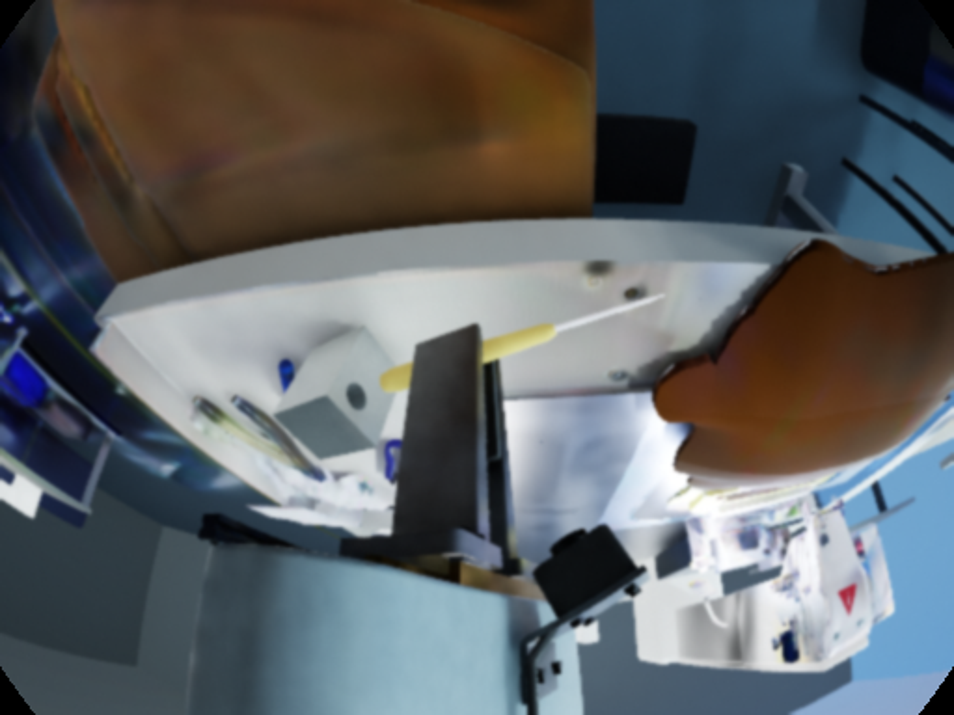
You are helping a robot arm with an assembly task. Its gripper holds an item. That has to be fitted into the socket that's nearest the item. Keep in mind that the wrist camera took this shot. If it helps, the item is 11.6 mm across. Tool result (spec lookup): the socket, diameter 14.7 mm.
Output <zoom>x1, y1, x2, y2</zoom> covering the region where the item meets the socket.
<zoom>280, 330, 470, 520</zoom>
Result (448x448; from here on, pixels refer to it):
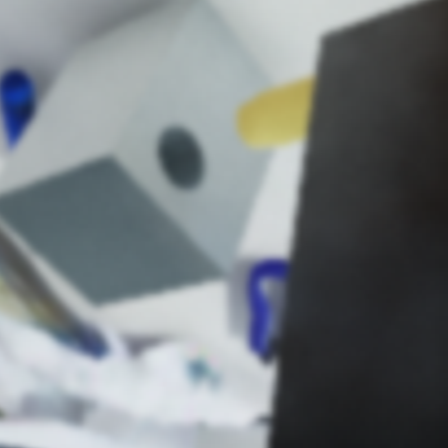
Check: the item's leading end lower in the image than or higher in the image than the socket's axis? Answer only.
Higher
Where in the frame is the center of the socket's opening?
(181, 157)
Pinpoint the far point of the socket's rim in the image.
(202, 150)
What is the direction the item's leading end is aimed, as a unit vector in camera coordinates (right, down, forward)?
[-0.90, 0.28, 0.32]
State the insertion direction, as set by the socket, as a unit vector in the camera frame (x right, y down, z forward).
[-0.88, 0.29, 0.38]
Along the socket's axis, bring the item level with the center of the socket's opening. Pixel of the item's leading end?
(170, 152)
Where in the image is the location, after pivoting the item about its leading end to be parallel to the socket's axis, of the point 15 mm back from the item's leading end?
(300, 108)
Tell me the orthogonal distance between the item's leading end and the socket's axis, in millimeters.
3.5 mm
